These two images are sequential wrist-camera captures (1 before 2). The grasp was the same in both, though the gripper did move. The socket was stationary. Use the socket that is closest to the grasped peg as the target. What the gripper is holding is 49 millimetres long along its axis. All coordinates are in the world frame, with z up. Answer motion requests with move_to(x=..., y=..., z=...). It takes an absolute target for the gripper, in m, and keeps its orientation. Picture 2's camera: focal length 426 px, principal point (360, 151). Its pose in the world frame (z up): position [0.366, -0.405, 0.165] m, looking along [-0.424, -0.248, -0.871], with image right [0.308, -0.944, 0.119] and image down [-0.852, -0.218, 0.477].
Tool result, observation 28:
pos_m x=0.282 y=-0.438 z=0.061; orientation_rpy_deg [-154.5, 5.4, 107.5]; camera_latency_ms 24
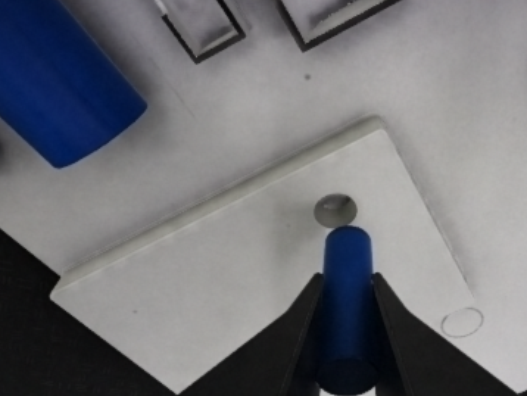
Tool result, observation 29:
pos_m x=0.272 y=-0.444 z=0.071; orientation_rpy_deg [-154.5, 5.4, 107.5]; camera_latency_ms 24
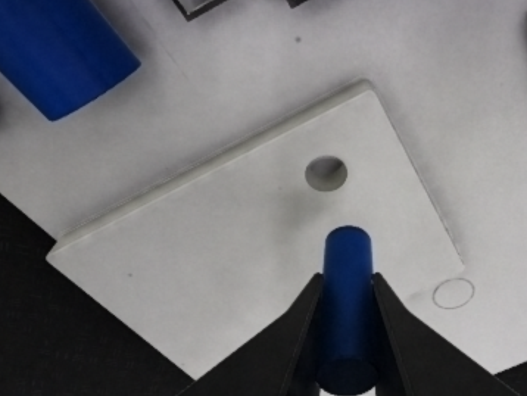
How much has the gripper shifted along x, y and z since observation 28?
x=-0.010 y=-0.006 z=0.010
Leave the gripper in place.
move_to(x=0.272, y=-0.444, z=0.071)
